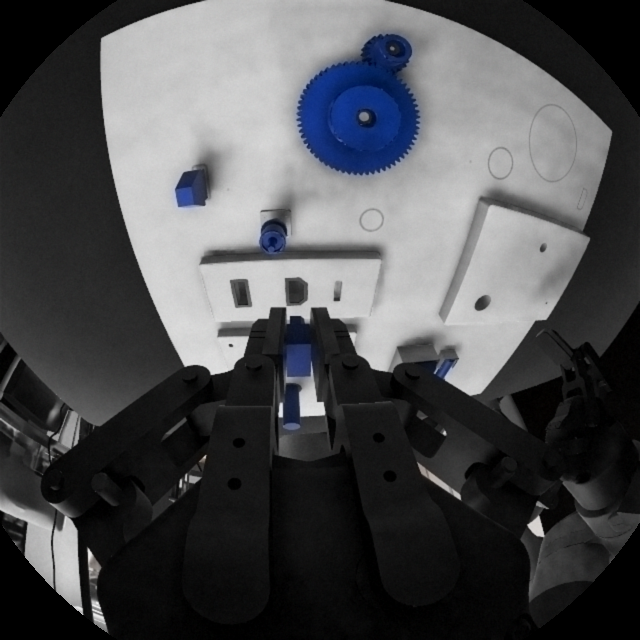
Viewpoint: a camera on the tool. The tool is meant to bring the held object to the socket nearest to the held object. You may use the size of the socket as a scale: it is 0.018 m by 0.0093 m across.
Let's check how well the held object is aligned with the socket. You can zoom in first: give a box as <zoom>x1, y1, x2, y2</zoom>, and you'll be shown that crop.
<zoom>230, 220, 400, 390</zoom>
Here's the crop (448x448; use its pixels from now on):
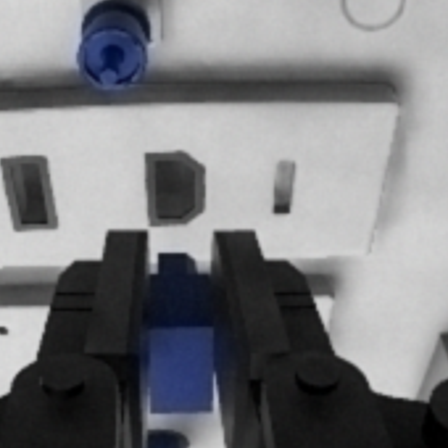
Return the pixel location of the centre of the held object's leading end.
[176, 286]
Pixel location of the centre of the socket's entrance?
[175, 190]
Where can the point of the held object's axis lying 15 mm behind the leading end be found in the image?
[179, 333]
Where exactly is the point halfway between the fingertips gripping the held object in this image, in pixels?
[181, 301]
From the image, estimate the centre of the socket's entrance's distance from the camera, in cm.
17.2 cm
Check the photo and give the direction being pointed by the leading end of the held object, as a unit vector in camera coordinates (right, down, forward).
[-0.10, -0.57, 0.81]
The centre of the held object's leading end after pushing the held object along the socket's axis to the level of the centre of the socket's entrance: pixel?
[173, 178]
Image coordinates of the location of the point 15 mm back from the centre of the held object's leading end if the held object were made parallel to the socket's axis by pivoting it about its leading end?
[178, 341]
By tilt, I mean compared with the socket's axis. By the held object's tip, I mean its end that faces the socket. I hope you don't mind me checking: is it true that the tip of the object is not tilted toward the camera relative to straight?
Yes
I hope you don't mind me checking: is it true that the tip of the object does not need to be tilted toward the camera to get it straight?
No
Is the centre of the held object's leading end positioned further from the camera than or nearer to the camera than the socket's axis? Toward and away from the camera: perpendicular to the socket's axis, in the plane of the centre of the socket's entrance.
nearer
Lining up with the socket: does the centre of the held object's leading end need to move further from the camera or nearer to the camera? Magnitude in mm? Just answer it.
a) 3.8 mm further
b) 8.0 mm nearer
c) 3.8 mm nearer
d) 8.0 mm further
a
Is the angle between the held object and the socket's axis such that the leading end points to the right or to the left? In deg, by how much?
1 degree left
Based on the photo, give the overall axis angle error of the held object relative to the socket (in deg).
8
